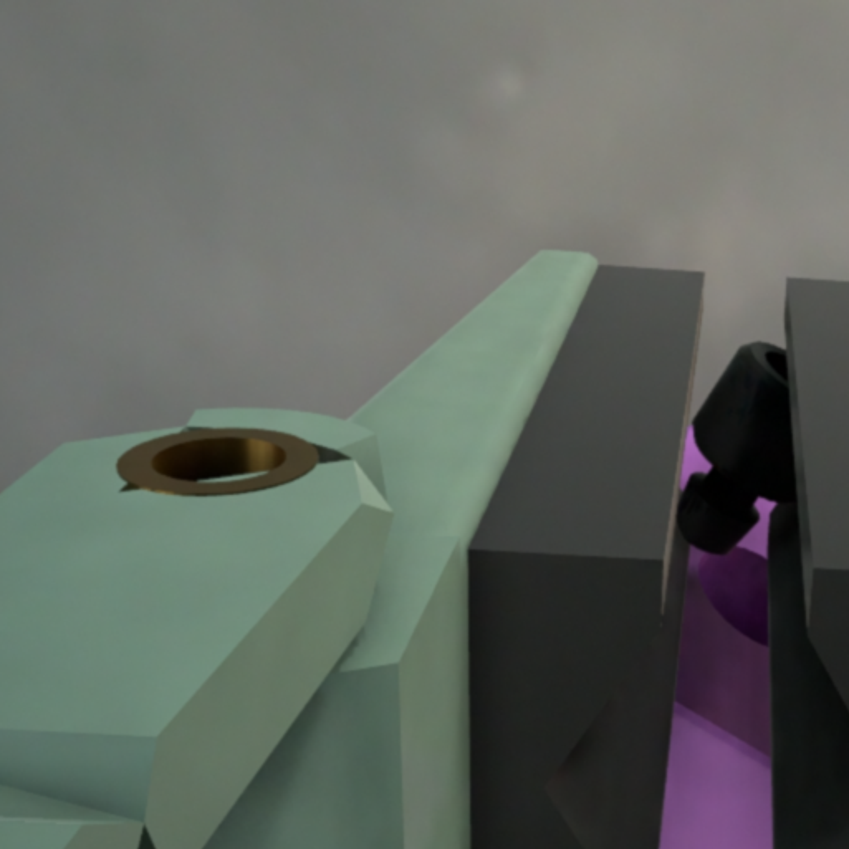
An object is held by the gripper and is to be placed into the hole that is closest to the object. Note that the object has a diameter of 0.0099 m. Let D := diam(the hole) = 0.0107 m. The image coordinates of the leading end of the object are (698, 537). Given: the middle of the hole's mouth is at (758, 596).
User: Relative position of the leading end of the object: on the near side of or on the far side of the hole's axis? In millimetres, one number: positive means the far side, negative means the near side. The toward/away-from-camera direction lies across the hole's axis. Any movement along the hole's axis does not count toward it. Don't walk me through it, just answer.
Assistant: -3.9
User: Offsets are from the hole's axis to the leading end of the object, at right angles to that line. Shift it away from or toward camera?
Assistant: Away
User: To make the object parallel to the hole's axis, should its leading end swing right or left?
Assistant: Left
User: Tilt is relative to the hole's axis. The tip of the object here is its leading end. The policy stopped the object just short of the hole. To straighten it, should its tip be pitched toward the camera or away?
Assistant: Its tip should be pitched away from the camera.
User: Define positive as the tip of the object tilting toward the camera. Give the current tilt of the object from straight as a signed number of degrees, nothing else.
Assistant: 9
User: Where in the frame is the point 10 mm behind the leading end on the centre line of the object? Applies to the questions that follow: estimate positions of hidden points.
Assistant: (771, 427)
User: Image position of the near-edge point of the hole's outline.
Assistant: (735, 629)
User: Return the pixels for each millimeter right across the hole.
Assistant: 13.1
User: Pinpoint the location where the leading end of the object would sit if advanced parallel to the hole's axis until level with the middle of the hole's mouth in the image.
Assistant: (675, 567)
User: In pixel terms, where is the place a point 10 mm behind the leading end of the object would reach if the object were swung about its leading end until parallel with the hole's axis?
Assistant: (773, 439)
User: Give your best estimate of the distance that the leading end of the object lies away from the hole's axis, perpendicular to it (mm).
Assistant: 7.4
